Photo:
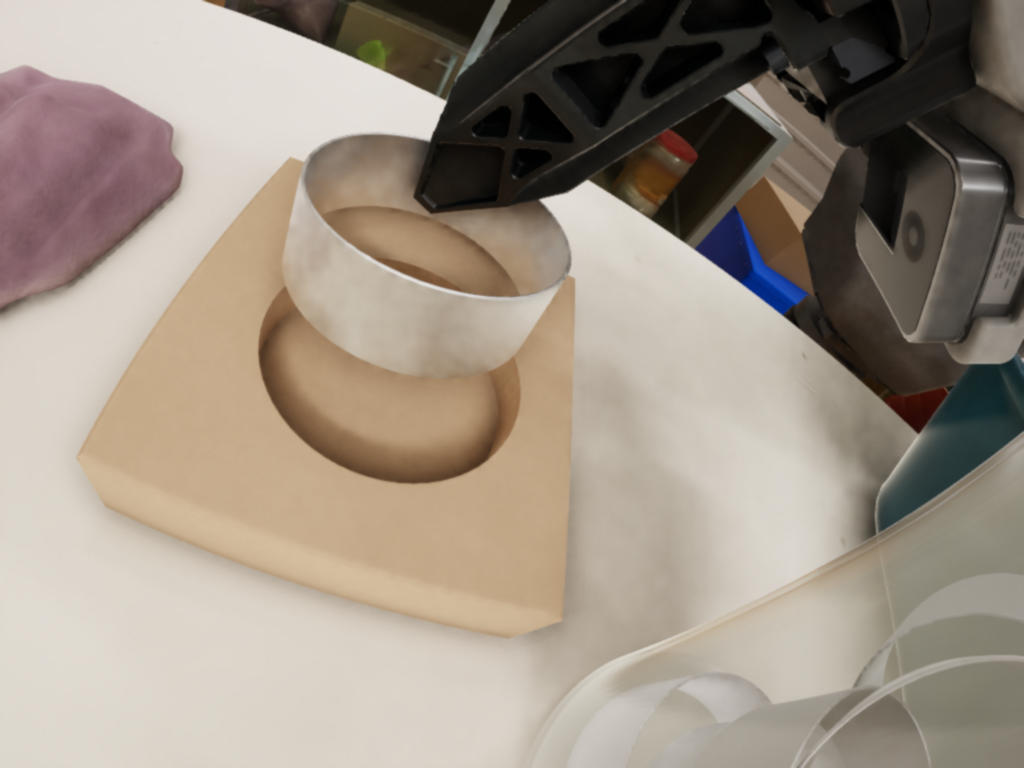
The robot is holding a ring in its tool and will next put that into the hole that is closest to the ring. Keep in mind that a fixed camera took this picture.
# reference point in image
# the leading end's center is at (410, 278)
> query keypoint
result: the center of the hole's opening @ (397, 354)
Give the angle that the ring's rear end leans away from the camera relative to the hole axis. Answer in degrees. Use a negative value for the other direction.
5
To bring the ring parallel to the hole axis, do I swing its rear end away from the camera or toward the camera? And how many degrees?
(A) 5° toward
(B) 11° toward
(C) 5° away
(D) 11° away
A
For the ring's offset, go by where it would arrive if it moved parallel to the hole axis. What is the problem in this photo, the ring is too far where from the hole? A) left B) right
A
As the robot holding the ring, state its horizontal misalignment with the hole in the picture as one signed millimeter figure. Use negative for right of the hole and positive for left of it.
+4 mm
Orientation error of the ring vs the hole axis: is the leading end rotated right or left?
Right
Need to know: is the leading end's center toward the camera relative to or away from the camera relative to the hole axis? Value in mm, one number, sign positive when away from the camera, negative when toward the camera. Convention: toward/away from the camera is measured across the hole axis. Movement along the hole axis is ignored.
10
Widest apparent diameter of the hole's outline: 272 px
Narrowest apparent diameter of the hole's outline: 213 px
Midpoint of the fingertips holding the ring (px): (426, 197)
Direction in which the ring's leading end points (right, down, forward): [-0.42, 0.62, 0.66]
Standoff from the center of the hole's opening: 9 mm
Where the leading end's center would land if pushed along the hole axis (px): (396, 309)
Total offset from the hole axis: 11 mm
